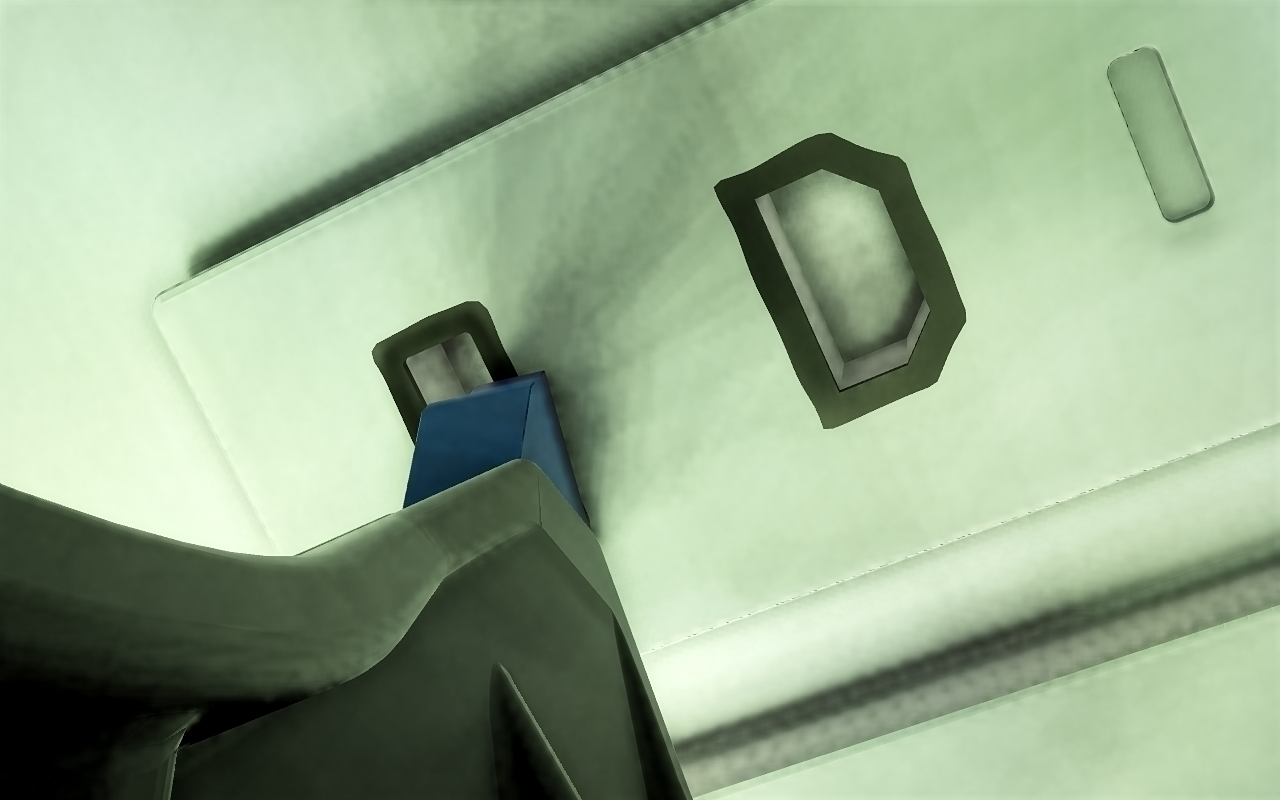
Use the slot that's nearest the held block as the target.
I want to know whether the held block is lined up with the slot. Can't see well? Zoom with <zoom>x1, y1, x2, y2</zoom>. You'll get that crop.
<zoom>260, 260, 720, 720</zoom>
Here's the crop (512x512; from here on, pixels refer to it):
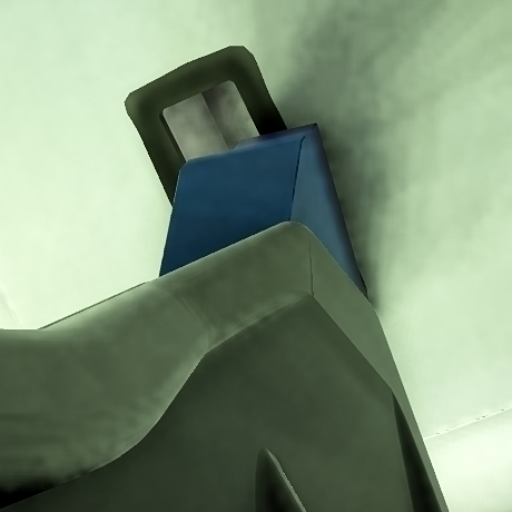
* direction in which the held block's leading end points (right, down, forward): [0.11, -0.27, 0.96]
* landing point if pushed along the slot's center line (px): x=311, y=233
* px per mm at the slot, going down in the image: 11.5
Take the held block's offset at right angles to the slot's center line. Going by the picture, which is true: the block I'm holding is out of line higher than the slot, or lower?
lower
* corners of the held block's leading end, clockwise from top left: x=240, y=140, x=316, y=122, x=375, y=331, x=301, y=346
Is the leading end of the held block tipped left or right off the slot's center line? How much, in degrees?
left, 3.8°
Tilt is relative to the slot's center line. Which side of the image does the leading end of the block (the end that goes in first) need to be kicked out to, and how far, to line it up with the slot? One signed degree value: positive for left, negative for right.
-3.8°
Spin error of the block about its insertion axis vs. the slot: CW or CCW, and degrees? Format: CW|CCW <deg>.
CW 10.8
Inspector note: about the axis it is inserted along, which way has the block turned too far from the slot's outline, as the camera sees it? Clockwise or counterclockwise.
clockwise
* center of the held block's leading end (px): x=308, y=237
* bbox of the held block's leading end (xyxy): [240, 122, 375, 346]
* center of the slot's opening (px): x=245, y=199
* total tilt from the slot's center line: 4.0°
